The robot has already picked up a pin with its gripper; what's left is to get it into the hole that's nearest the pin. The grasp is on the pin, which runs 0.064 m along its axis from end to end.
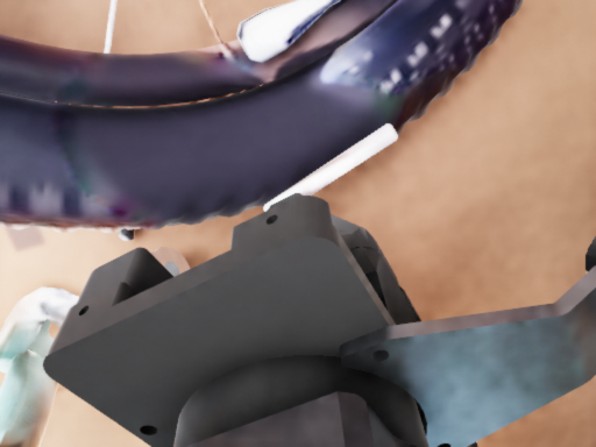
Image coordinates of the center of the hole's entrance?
[172, 270]
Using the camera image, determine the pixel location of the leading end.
[267, 212]
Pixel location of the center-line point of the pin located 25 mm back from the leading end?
[313, 182]
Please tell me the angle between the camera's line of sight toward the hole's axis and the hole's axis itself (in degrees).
48
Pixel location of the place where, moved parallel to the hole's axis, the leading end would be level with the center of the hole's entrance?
[168, 272]
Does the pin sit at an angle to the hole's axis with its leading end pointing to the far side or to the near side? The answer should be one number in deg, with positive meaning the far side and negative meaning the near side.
-4
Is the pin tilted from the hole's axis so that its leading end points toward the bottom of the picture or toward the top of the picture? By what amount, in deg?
2 deg down
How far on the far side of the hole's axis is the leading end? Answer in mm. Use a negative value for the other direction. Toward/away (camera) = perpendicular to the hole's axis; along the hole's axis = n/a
-3.0
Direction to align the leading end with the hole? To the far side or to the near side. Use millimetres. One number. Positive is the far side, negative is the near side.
+3.0
